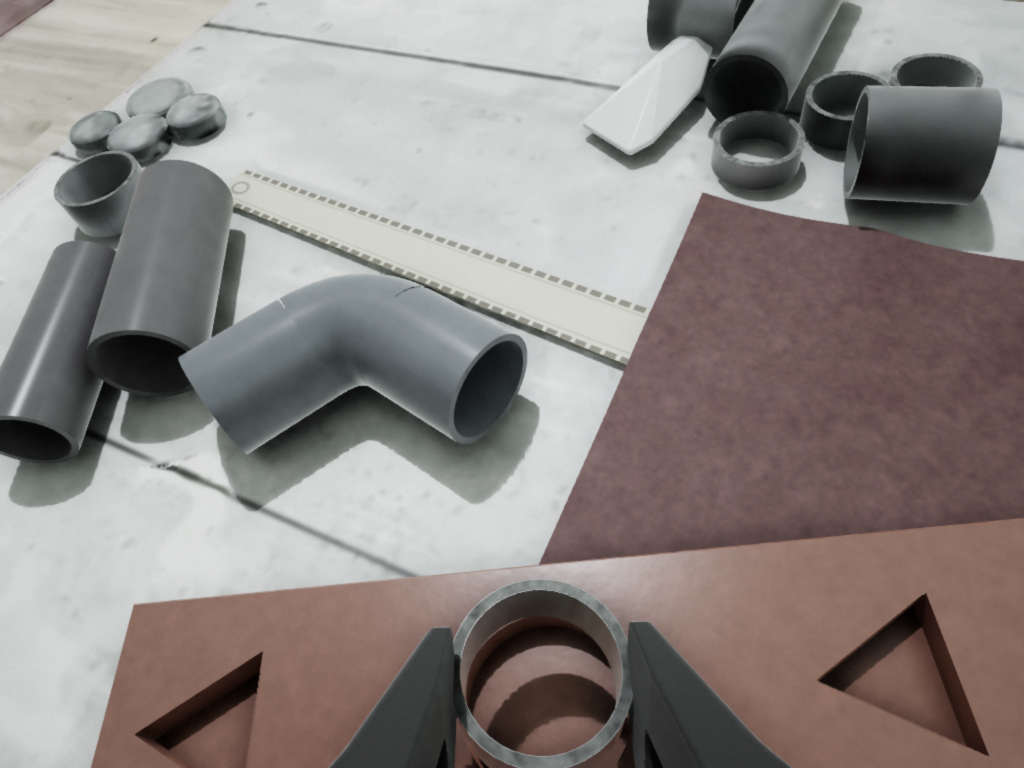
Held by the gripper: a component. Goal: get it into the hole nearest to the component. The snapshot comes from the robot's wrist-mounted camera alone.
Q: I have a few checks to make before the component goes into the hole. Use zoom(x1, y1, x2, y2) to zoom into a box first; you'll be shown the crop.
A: zoom(380, 428, 720, 768)
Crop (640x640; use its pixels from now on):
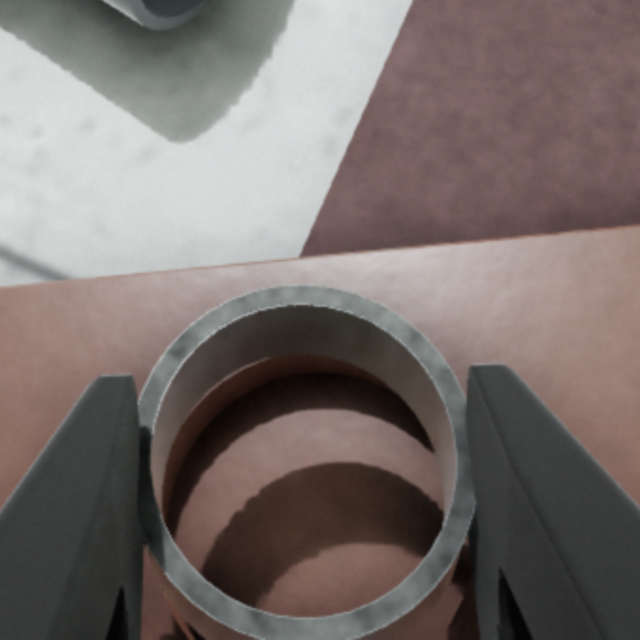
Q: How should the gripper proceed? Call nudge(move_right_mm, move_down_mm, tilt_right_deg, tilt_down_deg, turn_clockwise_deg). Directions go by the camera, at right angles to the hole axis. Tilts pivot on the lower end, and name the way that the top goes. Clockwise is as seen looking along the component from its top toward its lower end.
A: nudge(-0.1, 0.2, -6, 4, 0)
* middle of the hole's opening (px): (311, 515)
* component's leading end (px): (302, 492)
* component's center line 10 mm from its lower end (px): (302, 453)
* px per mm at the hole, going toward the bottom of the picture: 12.0
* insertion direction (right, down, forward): [0.14, 0.57, 0.81]
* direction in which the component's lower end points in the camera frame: [0.03, 0.63, 0.77]
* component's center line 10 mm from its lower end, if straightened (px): (288, 463)
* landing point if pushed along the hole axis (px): (312, 513)
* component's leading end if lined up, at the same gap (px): (301, 494)
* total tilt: 7.5 deg
